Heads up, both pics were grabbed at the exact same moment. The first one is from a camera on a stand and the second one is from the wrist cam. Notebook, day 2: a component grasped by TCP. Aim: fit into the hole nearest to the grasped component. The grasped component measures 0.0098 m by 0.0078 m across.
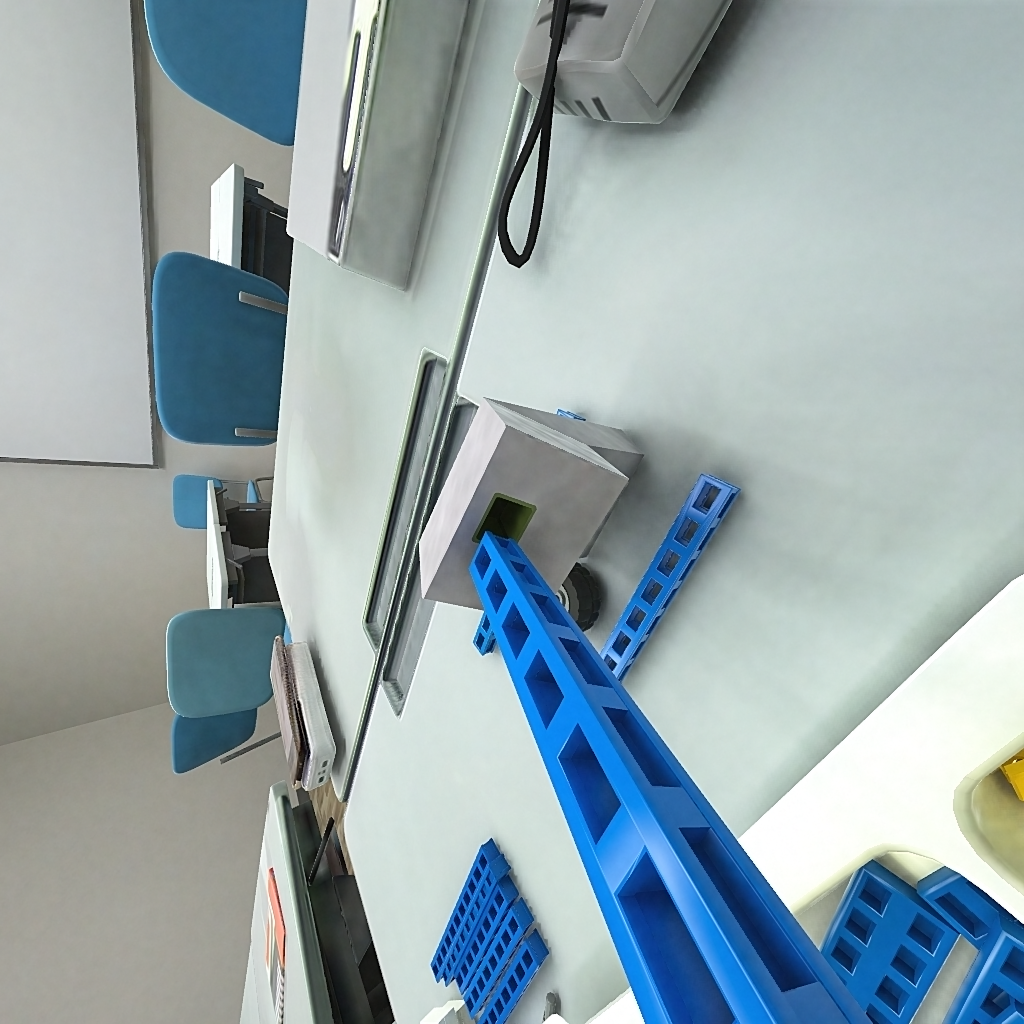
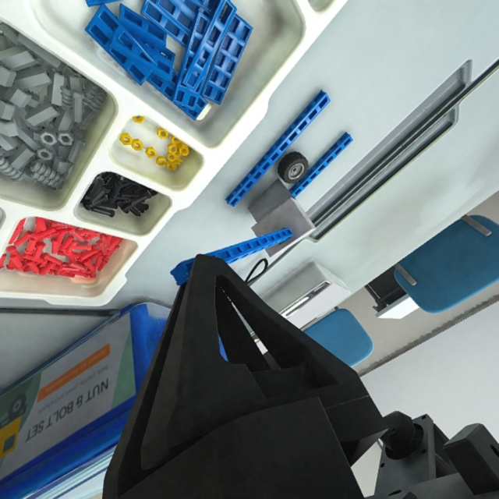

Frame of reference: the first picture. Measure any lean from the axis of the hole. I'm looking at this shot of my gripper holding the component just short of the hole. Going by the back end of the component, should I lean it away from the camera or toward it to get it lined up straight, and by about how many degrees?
Away from the camera, 8.6°
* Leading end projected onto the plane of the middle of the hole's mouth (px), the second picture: [288, 233]
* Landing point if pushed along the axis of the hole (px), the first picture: [488, 542]
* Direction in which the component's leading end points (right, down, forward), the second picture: [0.50, -0.19, 0.84]
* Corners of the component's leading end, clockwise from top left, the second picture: [280, 233], [288, 227], [293, 234], [284, 240]
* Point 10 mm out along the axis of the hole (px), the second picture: [278, 236]
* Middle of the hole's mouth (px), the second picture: [281, 236]
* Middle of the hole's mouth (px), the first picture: [504, 523]
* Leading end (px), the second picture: [286, 233]
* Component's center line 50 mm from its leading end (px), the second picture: [260, 243]
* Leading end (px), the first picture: [492, 554]
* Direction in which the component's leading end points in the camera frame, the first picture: [-0.28, -0.32, 0.90]
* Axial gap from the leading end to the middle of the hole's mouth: 4.8 mm
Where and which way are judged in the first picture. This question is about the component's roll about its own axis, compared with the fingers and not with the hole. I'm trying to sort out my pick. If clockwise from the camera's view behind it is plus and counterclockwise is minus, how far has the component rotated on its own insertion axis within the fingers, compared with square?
13.2°
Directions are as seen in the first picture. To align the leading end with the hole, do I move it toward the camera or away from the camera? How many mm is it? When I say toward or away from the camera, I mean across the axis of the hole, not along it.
Toward, 3.3 mm
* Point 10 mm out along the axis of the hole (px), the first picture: [515, 548]
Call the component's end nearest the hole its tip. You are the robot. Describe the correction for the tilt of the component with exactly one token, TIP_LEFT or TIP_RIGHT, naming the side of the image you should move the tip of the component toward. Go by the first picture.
TIP_RIGHT
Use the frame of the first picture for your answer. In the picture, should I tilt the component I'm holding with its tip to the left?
No
